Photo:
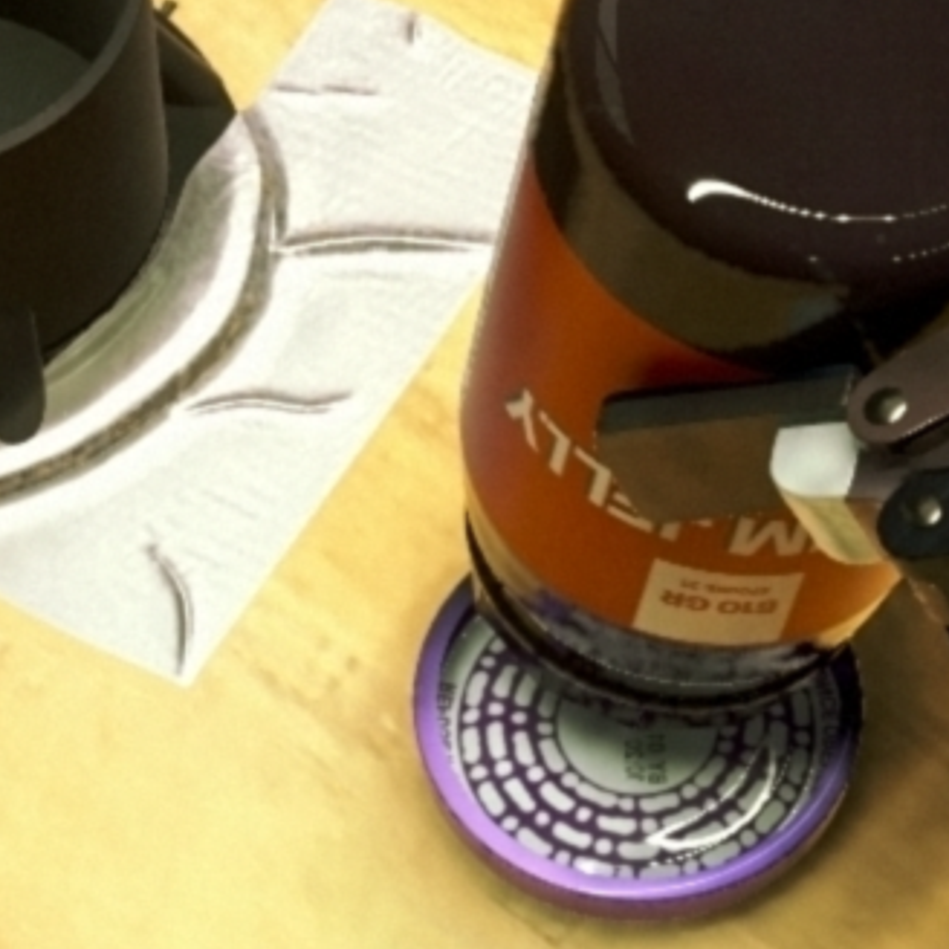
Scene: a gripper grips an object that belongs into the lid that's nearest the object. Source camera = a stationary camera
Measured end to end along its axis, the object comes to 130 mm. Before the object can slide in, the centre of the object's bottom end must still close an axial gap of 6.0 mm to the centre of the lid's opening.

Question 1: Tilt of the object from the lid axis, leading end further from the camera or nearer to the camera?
Nearer
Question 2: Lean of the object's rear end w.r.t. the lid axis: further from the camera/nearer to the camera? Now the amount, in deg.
Further, 2°
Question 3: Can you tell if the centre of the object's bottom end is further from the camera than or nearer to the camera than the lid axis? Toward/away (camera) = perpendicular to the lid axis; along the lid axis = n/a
Further
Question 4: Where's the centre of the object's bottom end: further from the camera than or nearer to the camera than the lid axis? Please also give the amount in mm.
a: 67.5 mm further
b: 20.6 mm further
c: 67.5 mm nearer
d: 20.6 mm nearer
b
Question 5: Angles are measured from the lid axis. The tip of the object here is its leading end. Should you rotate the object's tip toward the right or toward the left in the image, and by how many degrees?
Toward the right, 8°
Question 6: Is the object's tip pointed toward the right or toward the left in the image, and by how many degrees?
Toward the left, 8°
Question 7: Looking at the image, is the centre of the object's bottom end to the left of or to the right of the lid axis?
Right
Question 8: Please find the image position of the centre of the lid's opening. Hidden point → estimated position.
x=638, y=699
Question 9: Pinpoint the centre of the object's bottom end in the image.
x=662, y=559
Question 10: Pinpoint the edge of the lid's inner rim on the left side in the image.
x=435, y=687
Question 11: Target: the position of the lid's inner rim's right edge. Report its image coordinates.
x=841, y=711
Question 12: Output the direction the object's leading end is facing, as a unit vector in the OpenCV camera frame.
[-0.22, 0.57, 0.80]
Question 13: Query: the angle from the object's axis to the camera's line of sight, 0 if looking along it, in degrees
33°
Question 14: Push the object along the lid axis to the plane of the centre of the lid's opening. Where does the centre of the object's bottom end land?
x=660, y=580
